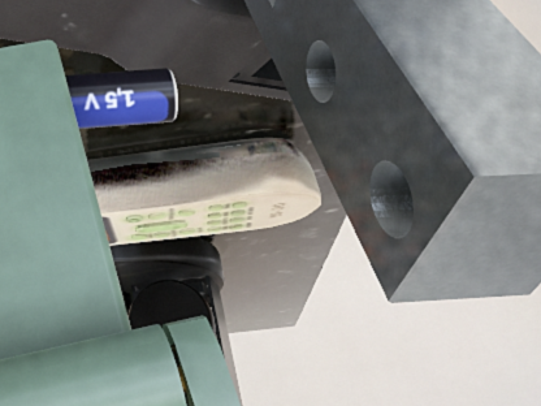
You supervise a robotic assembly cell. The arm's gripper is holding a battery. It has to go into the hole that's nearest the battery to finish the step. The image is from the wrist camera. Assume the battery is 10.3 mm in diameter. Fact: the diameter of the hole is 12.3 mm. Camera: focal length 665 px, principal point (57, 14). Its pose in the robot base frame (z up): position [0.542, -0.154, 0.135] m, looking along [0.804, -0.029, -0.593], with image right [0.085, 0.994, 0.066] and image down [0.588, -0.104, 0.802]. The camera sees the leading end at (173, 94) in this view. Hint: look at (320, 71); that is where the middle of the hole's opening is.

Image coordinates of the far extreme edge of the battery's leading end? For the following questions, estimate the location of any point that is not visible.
(168, 94)
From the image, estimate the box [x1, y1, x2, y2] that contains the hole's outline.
[306, 40, 335, 102]
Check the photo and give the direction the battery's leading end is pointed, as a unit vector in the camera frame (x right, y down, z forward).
[1.00, -0.07, 0.04]
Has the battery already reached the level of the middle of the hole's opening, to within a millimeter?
No
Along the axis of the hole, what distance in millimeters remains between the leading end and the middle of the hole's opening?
30.3 mm
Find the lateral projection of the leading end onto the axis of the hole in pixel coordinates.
(170, 75)
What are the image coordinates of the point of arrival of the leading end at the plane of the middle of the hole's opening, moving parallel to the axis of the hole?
(325, 89)
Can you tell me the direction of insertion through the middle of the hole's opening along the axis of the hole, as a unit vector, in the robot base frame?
[0.14, 0.99, 0.00]
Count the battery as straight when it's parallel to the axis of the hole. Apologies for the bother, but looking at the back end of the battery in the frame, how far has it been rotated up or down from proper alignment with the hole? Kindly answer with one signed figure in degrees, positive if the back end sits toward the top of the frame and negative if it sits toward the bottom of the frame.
-2°
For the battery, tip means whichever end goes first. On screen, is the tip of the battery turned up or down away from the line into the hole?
up
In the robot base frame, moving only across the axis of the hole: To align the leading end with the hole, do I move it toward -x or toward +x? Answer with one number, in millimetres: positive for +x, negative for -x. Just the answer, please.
-0.4
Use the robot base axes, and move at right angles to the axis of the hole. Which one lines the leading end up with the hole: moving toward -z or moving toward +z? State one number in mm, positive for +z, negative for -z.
-3.9
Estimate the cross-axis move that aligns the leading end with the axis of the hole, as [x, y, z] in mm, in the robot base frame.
[-0.4, 0.1, -3.9]
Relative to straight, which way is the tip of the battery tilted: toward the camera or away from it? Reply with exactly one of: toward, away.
toward
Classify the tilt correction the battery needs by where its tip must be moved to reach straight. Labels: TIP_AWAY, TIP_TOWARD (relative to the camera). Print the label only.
TIP_AWAY
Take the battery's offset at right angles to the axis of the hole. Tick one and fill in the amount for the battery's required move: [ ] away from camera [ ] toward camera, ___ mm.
Away from camera, 1.6 mm
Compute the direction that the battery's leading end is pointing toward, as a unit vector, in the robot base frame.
[0.07, 1.00, -0.01]
